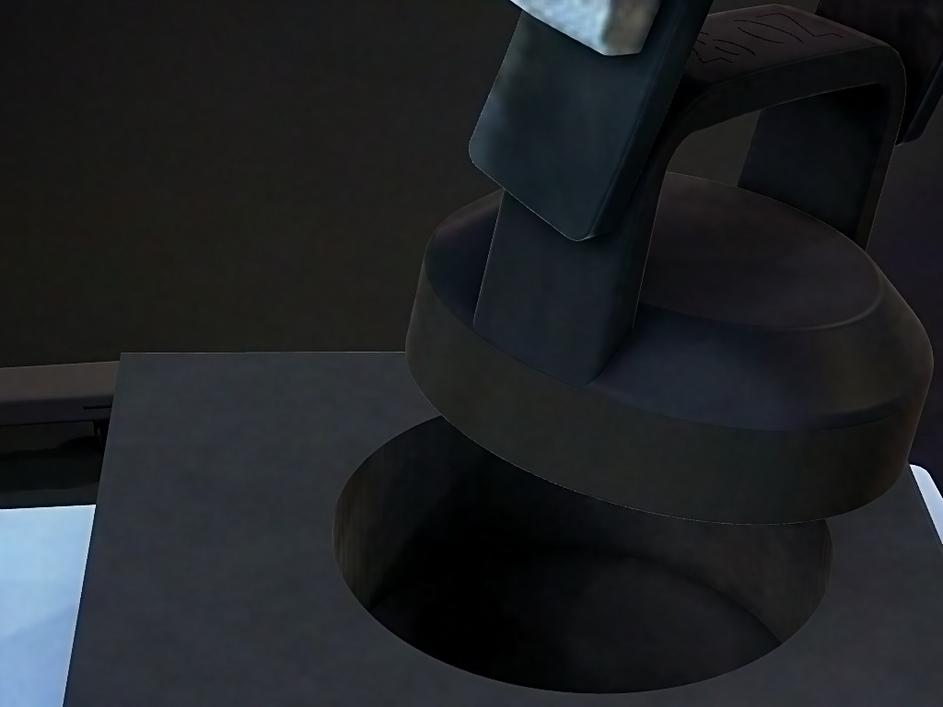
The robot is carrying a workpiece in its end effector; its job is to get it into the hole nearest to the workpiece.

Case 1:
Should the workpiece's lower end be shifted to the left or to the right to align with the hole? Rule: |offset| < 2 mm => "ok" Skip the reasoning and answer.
left
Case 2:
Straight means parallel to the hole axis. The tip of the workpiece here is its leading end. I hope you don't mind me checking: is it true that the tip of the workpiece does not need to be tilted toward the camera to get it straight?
Yes
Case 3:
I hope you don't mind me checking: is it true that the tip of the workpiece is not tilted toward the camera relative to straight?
No
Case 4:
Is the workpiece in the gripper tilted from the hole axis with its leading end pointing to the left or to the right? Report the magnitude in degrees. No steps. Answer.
left, 8°
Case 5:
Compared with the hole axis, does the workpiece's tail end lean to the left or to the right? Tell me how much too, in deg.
right, 8°
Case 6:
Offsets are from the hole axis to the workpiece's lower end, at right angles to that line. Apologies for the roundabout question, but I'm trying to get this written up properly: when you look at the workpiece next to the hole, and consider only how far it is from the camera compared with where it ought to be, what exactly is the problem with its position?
It's too close to the camera
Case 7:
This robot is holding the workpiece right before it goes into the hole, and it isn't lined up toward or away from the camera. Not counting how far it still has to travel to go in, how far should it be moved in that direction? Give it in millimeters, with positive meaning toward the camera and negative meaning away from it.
-6.7 mm
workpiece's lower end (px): [655, 391]
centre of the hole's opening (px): [581, 530]
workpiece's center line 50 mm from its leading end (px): [734, 75]
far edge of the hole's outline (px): [594, 397]
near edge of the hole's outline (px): [565, 692]
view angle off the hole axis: 54°
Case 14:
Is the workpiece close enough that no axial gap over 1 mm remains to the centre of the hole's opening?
no
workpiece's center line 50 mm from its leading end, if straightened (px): [682, 82]
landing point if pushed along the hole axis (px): [640, 560]
